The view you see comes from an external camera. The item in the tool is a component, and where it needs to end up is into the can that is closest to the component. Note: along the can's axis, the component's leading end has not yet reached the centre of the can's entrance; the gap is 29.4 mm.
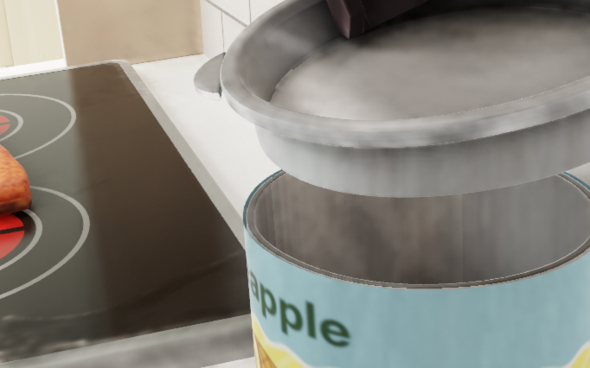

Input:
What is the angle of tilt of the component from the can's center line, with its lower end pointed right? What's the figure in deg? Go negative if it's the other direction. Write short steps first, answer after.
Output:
Lower end at [448, 92]
10 mm back along its center line: [438, 32]
If it were straight, that would be at [447, 28]
The difference has a component of 9.4 px left
At about 7.12 px/mm, that's 9.4 / 7.12 = 1.3 mm
Its upper end leans asin(1.3 / 10) = 7° that way, so its lower end points right
=> 7
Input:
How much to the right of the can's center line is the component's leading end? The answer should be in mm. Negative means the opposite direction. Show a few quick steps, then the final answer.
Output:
Lower end at [448, 92], can at [415, 204]
Gap along the axis ≈ 29.4 mm
Pushed straight in, it lands at [451, 265]
Its miss has a component of 34.9 px right
Scale that way ≈ 6.03 px/mm
Offset = 34.9 / 6.03 = 5.8 mm
=> 5.8
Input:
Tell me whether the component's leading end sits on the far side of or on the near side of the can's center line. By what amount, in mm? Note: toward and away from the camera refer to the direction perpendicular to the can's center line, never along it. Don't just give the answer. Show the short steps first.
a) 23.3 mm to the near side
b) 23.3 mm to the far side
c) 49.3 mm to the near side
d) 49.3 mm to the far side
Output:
Lower end at [448, 92], can at [415, 204]
Gap along the axis ≈ 29.4 mm
Pushed straight in, it lands at [451, 265]
Its miss has a component of 59.8 px to the near side
Scale that way ≈ 2.57 px/mm
Offset = 59.8 / 2.57 = 23.3 mm
=> a
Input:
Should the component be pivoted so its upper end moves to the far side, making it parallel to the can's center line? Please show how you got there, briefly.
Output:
Lower end at [448, 92]
10 mm back along its center line: [438, 32]
If it were straight, that would be at [447, 28]
The difference has a component of 2.5 px to the near side
At about 1.63 px/mm, that's 2.5 / 1.63 = 1.5 mm
Its upper end leans asin(1.5 / 10) = 9° that way, so its lower end points to the far side
=> yes
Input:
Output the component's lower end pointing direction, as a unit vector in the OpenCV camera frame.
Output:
[0.28, 0.88, 0.38]
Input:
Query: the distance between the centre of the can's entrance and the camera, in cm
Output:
17.6 cm
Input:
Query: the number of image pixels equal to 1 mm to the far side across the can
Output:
2.2
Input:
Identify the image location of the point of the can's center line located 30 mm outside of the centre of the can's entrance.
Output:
[410, 49]
